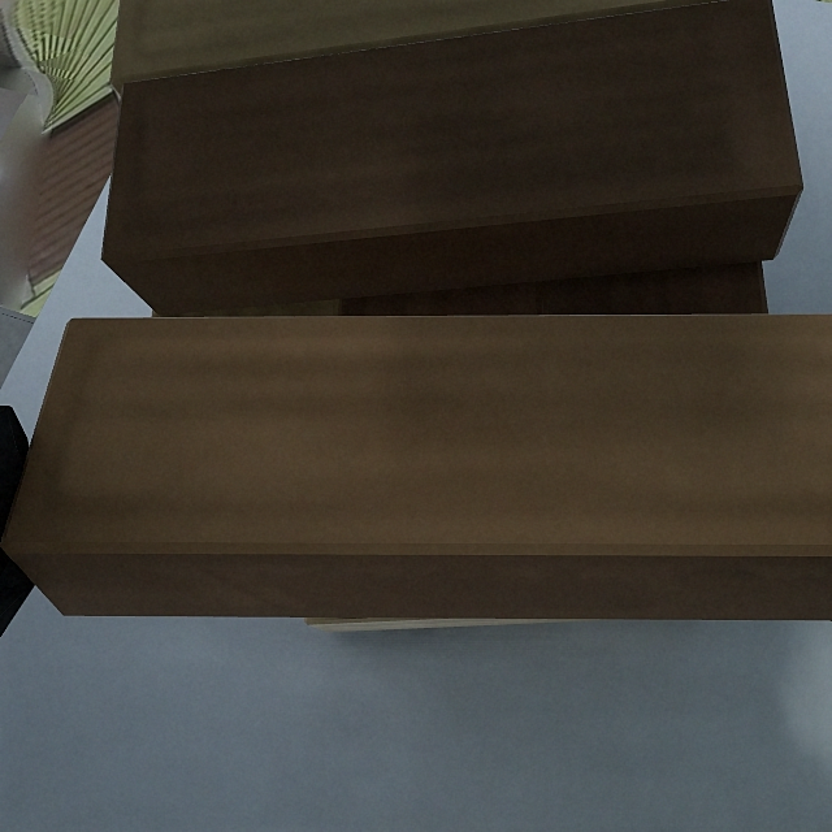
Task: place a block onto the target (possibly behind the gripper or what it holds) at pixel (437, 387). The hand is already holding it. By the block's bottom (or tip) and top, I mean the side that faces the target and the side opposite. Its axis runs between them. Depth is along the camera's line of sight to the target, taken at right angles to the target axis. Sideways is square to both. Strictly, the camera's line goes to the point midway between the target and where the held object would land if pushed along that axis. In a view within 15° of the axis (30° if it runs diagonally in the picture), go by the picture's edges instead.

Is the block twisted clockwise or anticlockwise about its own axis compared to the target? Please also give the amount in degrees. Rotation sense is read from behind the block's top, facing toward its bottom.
anticlockwise, 0.8°
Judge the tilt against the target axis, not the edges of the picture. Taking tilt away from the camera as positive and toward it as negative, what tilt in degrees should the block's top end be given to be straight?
-10.1°
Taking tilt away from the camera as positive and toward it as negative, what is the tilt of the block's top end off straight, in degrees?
+10.1°
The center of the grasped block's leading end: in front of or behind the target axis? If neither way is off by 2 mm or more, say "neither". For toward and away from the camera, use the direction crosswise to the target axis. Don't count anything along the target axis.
in front
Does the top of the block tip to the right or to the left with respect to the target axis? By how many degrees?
right, 13.9°
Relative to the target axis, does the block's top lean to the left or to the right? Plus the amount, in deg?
right, 13.9°
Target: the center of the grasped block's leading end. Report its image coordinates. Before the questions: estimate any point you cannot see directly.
[458, 502]
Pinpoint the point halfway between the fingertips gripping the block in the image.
[459, 481]
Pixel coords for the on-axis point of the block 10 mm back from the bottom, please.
[459, 442]
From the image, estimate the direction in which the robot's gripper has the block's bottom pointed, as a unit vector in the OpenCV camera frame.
[0.03, 0.56, 0.83]
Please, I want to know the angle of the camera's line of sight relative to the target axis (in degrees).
22.8°
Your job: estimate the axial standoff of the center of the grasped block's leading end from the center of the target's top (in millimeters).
7.9 mm
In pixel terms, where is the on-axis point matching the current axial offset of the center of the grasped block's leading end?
[424, 358]
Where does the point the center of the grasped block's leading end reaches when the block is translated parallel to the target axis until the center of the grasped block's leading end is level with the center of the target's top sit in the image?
[469, 521]
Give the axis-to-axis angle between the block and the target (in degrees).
17.2°
